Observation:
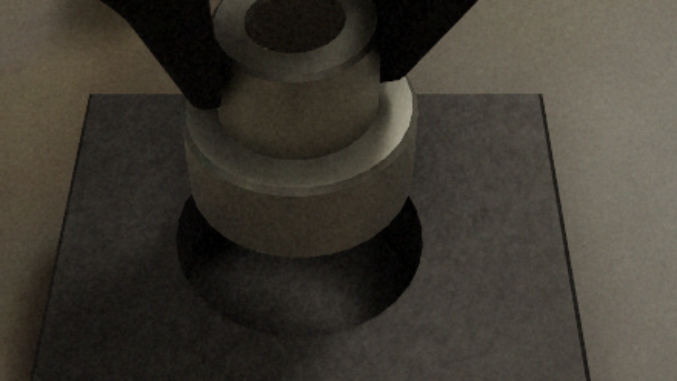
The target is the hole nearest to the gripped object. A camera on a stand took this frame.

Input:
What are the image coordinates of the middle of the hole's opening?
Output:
x=297, y=233
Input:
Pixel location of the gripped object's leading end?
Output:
x=299, y=170
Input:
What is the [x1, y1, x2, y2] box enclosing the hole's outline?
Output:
[175, 143, 421, 337]
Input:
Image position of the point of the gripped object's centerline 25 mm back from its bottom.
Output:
x=294, y=26
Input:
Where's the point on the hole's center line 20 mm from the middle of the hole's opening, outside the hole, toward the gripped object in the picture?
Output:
x=297, y=136
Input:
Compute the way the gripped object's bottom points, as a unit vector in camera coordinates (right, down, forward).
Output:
[0.14, 0.63, 0.76]
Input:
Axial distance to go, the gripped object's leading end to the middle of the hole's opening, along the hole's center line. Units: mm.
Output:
10 mm
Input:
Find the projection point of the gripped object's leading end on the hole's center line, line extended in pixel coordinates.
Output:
x=297, y=186
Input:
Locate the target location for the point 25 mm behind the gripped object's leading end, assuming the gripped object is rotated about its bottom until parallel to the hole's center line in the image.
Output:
x=299, y=28
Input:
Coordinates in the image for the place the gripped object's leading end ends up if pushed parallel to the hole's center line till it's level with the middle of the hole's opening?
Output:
x=298, y=217
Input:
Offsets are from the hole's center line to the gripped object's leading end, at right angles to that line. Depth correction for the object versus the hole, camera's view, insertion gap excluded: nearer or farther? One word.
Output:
nearer
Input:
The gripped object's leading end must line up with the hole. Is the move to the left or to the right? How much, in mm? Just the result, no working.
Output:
0 mm
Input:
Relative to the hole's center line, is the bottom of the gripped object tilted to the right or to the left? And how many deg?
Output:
Right, 1 deg
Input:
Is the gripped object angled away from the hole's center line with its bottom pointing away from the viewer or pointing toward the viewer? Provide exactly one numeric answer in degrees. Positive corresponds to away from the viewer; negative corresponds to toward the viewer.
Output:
-1
